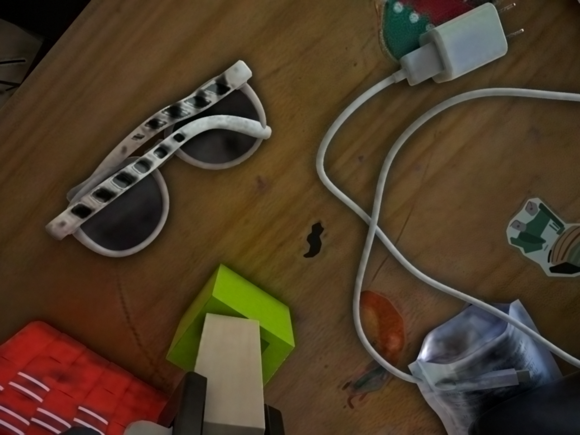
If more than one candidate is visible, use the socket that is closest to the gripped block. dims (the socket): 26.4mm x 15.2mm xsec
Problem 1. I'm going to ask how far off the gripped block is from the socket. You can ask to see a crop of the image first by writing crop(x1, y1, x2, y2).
crop(100, 195, 340, 435)
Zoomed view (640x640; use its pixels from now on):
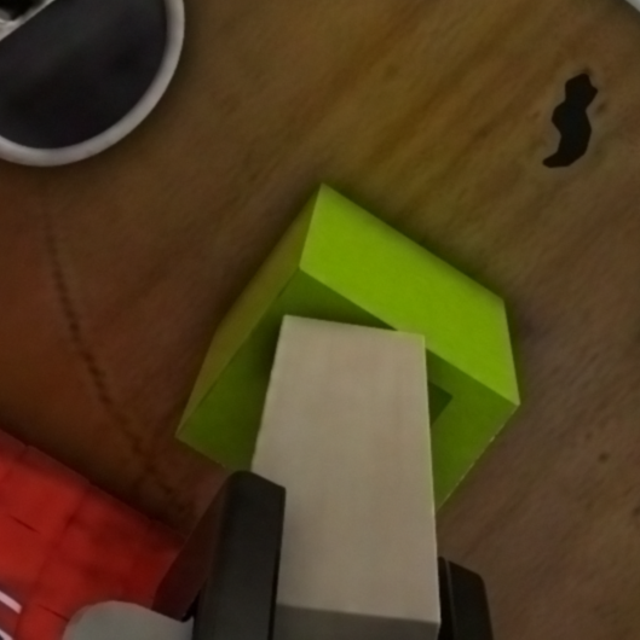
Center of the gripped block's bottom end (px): x=348, y=359
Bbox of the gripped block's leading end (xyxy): [271, 313, 424, 404]
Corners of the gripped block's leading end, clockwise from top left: x=283, y=313, x=424, y=334, x=410, y=404, x=271, y=384
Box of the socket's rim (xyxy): [281, 319, 454, 460]
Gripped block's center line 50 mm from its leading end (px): x=333, y=531
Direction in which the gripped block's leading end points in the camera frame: [-0.09, -0.21, 0.97]
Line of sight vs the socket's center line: 28.4 deg
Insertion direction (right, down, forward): [-0.07, -0.22, 0.97]
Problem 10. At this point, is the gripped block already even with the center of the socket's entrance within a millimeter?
Yes
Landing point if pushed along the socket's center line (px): x=348, y=358
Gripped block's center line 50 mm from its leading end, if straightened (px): x=324, y=533
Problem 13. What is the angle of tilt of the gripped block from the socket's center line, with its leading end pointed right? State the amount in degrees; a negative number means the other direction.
-1.4
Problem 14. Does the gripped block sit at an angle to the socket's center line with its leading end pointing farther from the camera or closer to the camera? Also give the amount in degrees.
Farther, 0.4 deg
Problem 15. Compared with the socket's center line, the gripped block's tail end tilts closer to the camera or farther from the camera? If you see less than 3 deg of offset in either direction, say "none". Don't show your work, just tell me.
none
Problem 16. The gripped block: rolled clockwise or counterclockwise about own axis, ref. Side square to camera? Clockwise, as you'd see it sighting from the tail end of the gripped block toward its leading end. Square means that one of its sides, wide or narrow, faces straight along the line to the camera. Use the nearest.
Clockwise
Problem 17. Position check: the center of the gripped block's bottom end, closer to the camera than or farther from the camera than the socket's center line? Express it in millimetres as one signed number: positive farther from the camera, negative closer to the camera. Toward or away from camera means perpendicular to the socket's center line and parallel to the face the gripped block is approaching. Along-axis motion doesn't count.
-6.0
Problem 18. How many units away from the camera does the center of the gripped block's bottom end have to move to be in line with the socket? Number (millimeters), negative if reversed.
6.0
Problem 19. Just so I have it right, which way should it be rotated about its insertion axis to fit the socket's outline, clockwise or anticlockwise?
Clockwise
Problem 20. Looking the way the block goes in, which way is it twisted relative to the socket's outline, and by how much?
Counterclockwise, 24.4°
